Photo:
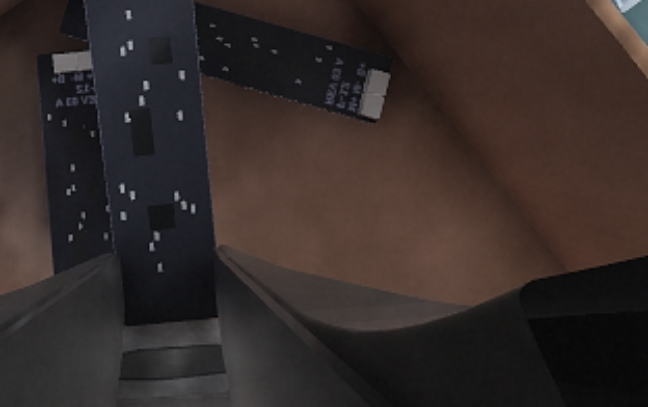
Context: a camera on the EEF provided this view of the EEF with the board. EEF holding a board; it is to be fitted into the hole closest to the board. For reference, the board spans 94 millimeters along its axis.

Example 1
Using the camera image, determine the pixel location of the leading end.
(172, 320)

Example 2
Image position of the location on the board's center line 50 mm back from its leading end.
(147, 73)

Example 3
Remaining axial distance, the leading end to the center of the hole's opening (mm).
1.7 mm

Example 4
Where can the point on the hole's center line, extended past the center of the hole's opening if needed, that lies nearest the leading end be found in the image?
(177, 354)

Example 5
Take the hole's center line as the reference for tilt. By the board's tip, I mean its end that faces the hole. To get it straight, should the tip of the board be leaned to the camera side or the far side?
Lean it 5° to the far side.

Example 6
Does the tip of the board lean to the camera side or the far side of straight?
It leans to the camera side, by 5°.

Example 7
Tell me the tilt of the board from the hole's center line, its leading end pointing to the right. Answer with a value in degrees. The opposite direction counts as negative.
1

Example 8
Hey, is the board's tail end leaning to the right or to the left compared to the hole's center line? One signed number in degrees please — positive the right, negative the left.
-1

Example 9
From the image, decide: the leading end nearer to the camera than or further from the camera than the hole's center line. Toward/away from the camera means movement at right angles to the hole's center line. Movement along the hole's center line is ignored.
further
